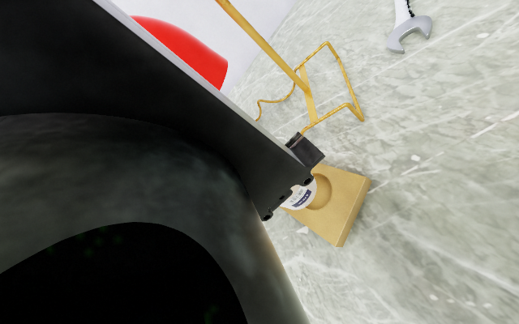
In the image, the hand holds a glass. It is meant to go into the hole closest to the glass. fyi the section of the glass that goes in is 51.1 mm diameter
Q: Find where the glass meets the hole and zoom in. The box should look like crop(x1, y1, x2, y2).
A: crop(260, 150, 360, 250)
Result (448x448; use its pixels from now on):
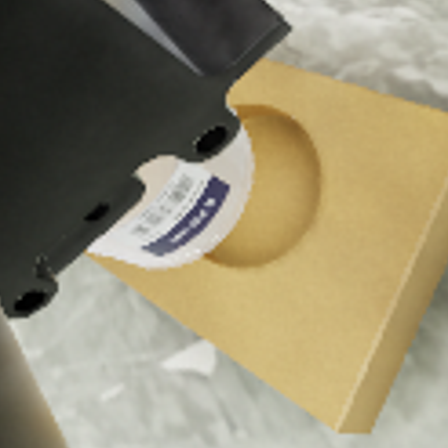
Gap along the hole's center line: 48.1 mm
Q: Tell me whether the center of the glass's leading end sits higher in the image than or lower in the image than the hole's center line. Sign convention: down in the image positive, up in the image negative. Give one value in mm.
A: 6.4
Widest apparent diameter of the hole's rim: 167 px
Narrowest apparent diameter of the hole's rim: 149 px
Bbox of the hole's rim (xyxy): [169, 103, 321, 268]
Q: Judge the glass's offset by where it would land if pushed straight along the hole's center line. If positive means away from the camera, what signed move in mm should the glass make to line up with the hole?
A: +11.3 mm
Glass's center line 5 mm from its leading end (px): (158, 172)
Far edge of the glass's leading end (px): (106, 153)
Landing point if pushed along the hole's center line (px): (263, 214)
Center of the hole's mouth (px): (240, 183)
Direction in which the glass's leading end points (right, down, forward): [0.68, 0.45, 0.58]
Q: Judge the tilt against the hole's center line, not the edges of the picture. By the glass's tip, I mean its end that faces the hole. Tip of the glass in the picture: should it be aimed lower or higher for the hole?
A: higher
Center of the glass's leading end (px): (169, 179)
